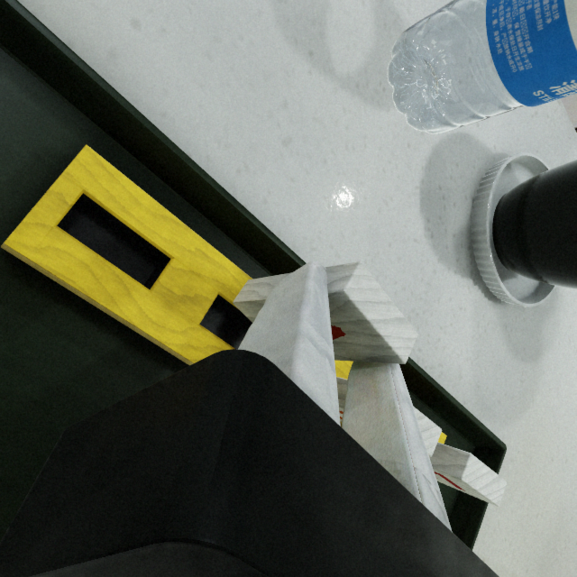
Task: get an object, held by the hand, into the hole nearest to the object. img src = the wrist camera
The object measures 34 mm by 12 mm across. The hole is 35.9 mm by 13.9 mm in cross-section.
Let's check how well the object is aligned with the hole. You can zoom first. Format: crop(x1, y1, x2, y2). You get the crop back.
crop(130, 200, 390, 460)
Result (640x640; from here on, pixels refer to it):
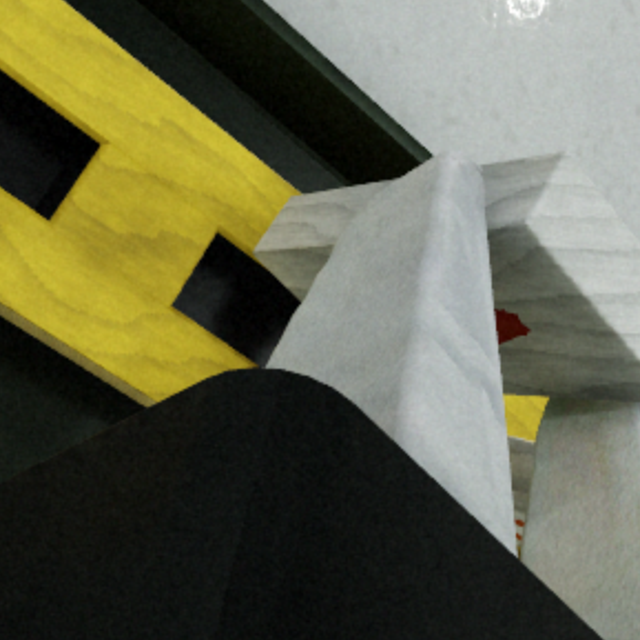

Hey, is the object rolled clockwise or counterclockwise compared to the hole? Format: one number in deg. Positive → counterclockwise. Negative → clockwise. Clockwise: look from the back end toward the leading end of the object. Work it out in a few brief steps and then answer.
Across its leading end, its midline runs from [321, 325] to [359, 265]
Matched to the hole, that would run from [324, 327] to [356, 262]
So it's rolled about 7° clockwise
=> -7

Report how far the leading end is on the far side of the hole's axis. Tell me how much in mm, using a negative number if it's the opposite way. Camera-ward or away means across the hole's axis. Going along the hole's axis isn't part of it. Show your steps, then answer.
Leading end at [341, 294], hole at [281, 328]
Gap along the axis ≈ 9.0 mm
Pushed straight in, it lands at [311, 291]
Its miss has a component of 24.4 px to the far side
Scale that way ≈ 5.36 px/mm
Offset = 24.4 / 5.36 = 4.6 mm
=> 4.6

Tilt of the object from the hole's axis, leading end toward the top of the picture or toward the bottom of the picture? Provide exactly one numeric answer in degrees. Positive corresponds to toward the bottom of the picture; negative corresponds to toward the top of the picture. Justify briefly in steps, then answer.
Leading end at [341, 294]
50 mm back along its center line: [587, 283]
If it were straight, that would be at [563, 321]
The difference has a component of 41.6 px toward the top of the picture
At about 8.29 px/mm, that's 41.6 / 8.29 = 5.0 mm
Its back end leans asin(5.0 / 50) = 6° that way, so its leading end points toward the bottom of the picture
=> 6

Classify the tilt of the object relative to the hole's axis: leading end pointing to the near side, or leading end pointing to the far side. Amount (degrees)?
near side, 4°

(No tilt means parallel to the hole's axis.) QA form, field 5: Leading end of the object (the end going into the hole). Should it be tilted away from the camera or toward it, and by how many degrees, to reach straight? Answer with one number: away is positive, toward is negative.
4°
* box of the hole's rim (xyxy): [170, 227, 379, 423]
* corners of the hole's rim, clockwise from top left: [219, 227], [379, 348], [338, 423], [170, 307]
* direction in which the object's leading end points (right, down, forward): [-0.64, 0.08, 0.77]
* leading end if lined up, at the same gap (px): [309, 334]
